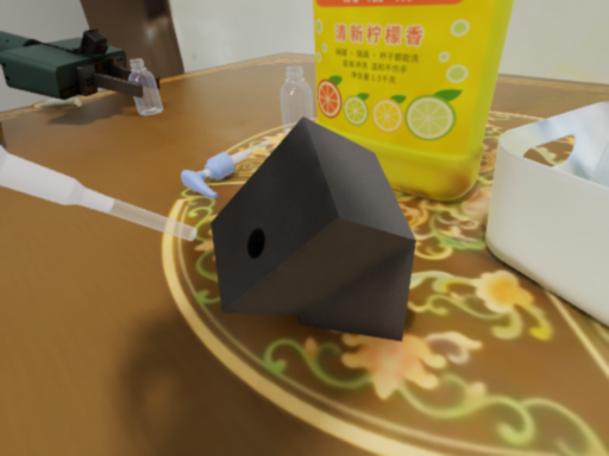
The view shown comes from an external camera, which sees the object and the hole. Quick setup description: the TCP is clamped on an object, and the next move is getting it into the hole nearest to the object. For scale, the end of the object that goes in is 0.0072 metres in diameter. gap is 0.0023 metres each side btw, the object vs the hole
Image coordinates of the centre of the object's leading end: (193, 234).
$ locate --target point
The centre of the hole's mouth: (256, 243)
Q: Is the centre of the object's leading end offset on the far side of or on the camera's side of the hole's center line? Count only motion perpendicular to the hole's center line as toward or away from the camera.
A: Camera's side

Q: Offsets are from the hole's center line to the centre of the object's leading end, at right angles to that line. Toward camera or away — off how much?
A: 3.3 mm toward the camera.

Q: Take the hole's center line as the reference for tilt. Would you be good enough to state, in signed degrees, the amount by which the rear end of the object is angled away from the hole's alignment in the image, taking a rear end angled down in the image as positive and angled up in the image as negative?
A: -8°

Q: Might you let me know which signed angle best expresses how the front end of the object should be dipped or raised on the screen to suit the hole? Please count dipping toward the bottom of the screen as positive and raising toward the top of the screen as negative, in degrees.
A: -8°

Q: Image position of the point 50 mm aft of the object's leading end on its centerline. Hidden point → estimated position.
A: (15, 173)

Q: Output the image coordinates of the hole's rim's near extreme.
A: (264, 244)

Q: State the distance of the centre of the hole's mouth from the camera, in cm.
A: 14.4 cm

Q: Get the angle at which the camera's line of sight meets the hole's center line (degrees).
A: 57°

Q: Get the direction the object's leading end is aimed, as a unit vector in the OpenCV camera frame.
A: [0.68, 0.32, 0.66]

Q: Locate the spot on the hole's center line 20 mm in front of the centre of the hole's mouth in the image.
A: (209, 234)

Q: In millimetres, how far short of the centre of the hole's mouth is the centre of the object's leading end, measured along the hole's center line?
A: 27.7 mm

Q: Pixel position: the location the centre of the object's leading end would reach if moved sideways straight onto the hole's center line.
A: (189, 231)

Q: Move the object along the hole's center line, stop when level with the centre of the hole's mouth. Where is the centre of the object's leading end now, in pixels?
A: (260, 246)
